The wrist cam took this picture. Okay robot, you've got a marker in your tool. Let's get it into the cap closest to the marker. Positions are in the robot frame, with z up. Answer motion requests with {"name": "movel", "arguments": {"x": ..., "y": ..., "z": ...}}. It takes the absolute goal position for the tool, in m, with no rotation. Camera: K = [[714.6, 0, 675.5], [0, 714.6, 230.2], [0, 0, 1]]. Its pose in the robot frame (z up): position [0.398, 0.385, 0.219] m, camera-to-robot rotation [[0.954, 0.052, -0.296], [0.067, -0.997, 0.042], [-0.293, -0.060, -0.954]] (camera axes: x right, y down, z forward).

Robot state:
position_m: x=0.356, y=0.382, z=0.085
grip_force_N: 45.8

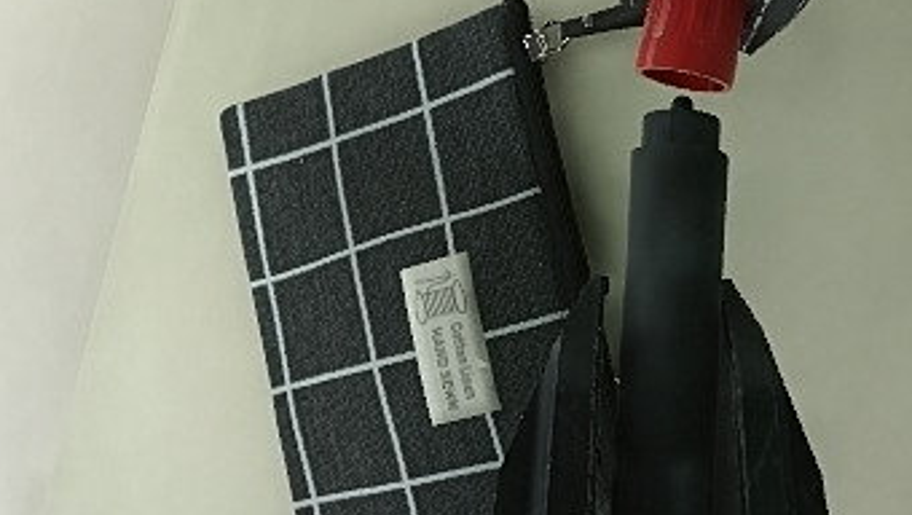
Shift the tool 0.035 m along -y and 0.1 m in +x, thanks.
{"name": "movel", "arguments": {"x": 0.456, "y": 0.347, "z": 0.085}}
